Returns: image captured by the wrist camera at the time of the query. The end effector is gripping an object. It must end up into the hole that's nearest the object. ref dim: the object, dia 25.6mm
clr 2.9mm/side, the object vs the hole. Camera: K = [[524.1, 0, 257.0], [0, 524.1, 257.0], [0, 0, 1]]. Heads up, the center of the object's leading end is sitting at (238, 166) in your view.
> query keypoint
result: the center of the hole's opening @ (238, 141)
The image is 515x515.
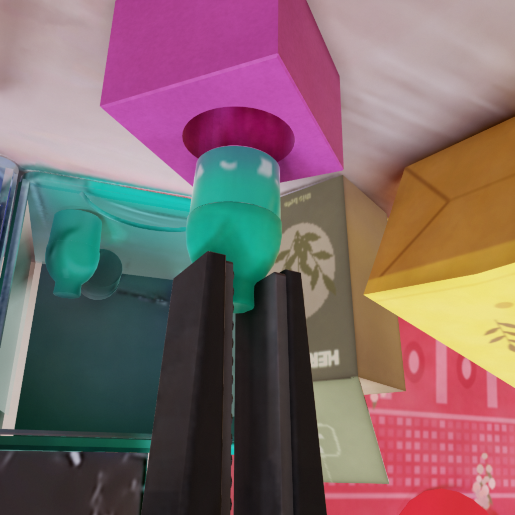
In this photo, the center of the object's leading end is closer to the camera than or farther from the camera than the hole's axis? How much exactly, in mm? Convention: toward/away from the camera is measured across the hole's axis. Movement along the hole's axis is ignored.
farther, 2.8 mm

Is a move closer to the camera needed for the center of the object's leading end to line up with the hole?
yes

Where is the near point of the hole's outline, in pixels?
(239, 106)

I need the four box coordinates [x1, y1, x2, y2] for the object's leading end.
[196, 143, 279, 186]

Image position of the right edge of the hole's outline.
(294, 143)

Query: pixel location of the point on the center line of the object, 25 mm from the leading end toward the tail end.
(233, 249)

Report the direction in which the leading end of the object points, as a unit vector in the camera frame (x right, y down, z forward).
[0.04, -0.94, 0.35]

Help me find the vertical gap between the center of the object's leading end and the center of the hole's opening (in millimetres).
6.6 mm

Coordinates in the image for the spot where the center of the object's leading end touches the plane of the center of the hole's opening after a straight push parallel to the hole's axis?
(239, 146)

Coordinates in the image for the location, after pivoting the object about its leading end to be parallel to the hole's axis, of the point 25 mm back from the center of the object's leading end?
(235, 249)

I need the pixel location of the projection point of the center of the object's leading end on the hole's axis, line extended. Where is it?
(237, 161)
